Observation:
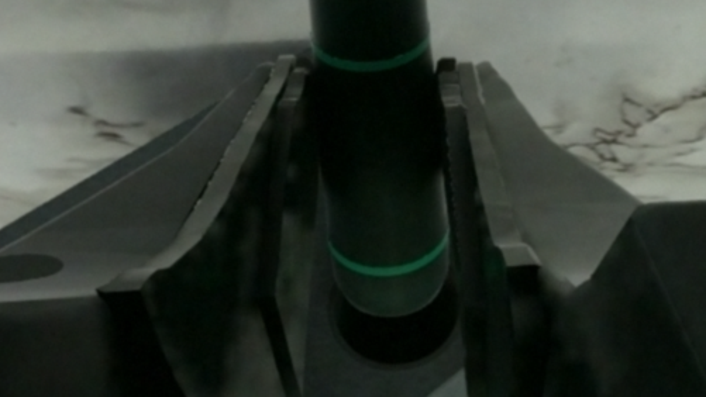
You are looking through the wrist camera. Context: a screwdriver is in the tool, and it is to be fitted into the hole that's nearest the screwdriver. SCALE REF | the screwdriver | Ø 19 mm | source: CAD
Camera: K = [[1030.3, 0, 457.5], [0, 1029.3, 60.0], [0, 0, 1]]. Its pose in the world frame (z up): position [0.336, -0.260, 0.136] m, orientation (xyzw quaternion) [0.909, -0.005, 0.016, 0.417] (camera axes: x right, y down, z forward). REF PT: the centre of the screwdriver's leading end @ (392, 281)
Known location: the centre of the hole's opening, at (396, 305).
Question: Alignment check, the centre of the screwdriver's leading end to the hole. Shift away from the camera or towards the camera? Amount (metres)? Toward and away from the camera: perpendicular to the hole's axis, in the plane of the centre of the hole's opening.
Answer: Towards, 0.0031 m
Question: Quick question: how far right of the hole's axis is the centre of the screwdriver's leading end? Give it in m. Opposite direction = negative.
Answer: -0.0003
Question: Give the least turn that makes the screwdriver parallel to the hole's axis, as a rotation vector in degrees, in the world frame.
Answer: [14, 0, -1]
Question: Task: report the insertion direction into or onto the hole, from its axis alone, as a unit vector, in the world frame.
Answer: [0.00, -1.00, 0.00]
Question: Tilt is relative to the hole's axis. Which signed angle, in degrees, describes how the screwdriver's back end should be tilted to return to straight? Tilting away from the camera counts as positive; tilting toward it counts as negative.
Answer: -14°
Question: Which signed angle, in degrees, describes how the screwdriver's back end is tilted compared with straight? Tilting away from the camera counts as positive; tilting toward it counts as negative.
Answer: +14°
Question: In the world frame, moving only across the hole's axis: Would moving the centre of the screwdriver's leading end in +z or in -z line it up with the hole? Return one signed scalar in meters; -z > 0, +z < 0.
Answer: -0.0031
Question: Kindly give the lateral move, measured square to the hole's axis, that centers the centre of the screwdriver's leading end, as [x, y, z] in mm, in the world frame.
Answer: [0.6, 0.0, 3.1]
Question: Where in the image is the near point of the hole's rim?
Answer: (401, 363)
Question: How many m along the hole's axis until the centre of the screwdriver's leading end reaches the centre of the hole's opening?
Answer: 0.0022 m
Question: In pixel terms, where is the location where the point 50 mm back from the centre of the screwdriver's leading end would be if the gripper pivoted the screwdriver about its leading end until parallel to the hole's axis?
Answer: (375, 88)
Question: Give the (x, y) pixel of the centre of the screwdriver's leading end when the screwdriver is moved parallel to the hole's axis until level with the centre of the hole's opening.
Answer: (393, 288)
